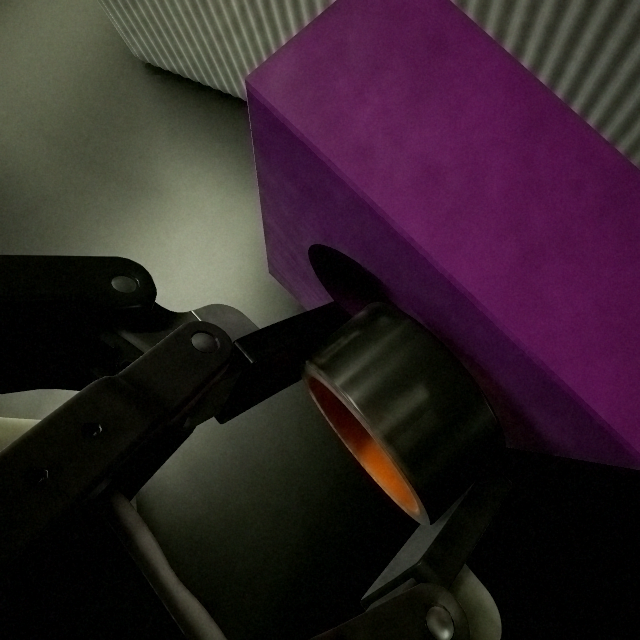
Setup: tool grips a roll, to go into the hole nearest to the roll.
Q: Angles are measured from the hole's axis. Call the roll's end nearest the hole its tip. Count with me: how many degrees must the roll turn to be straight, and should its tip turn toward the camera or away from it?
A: 5 degrees, toward the camera.
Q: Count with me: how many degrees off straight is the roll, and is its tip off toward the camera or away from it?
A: 5 degrees, away from the camera.
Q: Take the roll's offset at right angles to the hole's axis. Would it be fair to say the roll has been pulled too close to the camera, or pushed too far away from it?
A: pulled
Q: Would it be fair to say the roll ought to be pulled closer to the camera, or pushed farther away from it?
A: pushed
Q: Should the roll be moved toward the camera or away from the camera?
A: away from the camera
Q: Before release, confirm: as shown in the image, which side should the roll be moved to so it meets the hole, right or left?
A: Left
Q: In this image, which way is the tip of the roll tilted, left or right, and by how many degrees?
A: Right, 7 degrees
